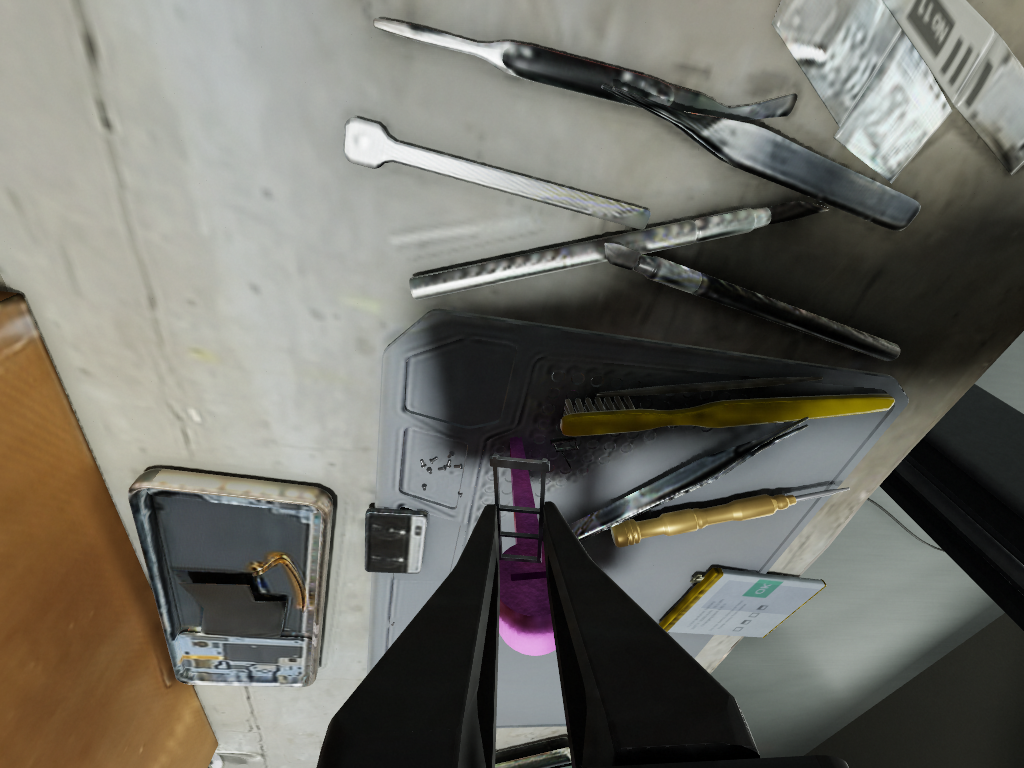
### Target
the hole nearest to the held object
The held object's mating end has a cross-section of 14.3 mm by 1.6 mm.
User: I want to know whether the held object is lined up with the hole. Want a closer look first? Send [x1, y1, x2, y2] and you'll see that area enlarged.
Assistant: [410, 420, 620, 630]
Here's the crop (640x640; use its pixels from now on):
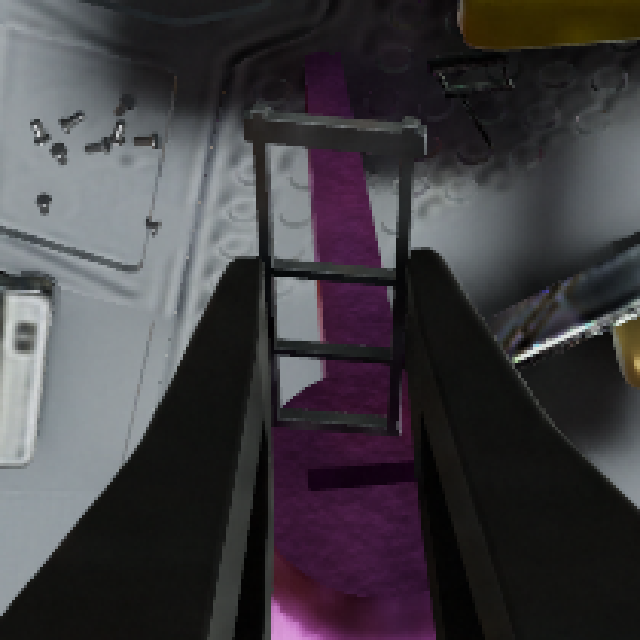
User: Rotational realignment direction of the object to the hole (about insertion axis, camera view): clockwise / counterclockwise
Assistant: counterclockwise
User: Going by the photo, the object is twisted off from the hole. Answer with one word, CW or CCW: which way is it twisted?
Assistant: CW
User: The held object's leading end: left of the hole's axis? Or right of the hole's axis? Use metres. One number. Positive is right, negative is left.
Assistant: -0.0047
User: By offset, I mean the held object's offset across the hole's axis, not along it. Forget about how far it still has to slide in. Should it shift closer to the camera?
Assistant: Yes
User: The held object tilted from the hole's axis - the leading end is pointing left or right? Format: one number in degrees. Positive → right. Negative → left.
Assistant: 0
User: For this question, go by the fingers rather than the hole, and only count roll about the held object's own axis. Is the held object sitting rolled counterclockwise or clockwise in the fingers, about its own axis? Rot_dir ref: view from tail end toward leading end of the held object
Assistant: clockwise
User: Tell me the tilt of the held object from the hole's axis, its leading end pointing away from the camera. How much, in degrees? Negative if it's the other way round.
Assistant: -5
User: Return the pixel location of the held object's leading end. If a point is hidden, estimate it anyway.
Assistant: [333, 430]
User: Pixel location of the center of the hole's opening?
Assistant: [379, 474]
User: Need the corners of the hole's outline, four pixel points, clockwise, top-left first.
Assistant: [306, 470], [448, 457], [452, 478], [308, 491]
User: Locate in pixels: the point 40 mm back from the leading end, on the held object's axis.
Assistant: [331, 133]
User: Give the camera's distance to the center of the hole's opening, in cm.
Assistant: 15.7 cm
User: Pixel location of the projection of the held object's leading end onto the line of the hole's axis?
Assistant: [379, 459]
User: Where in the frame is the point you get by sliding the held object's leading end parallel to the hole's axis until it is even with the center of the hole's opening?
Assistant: [334, 444]
